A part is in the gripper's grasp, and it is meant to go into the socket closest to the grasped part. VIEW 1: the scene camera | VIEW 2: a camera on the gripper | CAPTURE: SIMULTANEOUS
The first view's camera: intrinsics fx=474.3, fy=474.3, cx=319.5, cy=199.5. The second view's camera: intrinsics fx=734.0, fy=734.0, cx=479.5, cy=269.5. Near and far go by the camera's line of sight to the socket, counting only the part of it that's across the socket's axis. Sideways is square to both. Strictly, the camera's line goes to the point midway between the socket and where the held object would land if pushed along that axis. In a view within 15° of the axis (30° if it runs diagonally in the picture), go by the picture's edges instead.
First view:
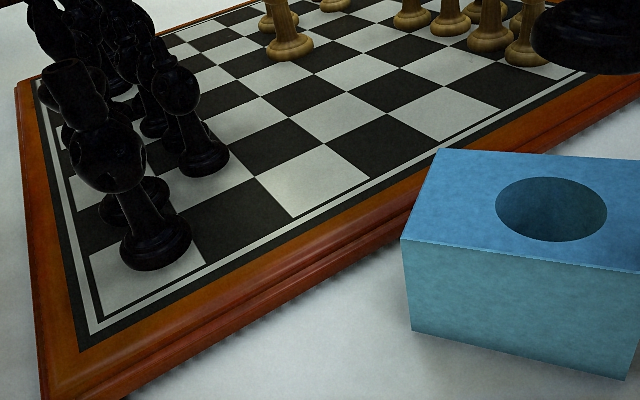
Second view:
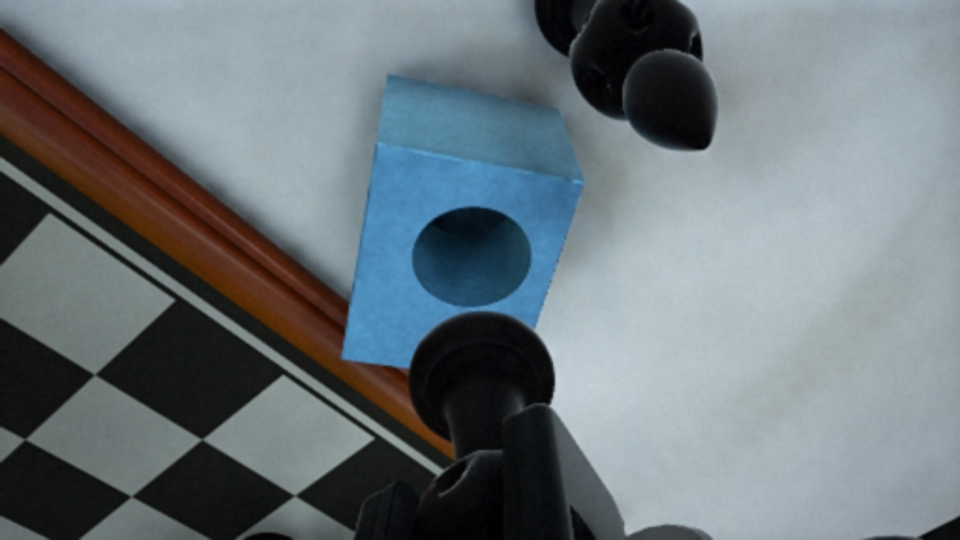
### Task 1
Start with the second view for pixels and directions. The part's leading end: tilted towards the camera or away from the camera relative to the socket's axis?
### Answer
Away

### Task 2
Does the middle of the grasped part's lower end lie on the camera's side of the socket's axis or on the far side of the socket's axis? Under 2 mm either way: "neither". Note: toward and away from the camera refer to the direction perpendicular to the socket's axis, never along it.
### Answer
Camera's side

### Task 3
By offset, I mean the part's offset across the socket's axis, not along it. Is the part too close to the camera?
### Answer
Yes.
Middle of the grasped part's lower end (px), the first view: [590, 51]
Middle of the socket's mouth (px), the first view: [548, 206]
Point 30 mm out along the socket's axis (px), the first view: [560, 111]
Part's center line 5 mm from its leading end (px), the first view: [598, 28]
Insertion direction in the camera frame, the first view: [0.19, 0.78, 0.60]
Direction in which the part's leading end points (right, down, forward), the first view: [0.00, 0.77, 0.64]
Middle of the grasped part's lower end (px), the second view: [480, 372]
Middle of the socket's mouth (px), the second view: [471, 259]
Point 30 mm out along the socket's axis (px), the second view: [477, 340]
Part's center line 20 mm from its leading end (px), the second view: [486, 437]
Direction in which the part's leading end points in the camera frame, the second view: [-0.04, -0.38, 0.92]
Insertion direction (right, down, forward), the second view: [-0.05, -0.56, 0.83]
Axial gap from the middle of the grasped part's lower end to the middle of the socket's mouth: 44.5 mm
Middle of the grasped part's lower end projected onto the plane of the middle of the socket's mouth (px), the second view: [471, 243]
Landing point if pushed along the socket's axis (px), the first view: [566, 206]
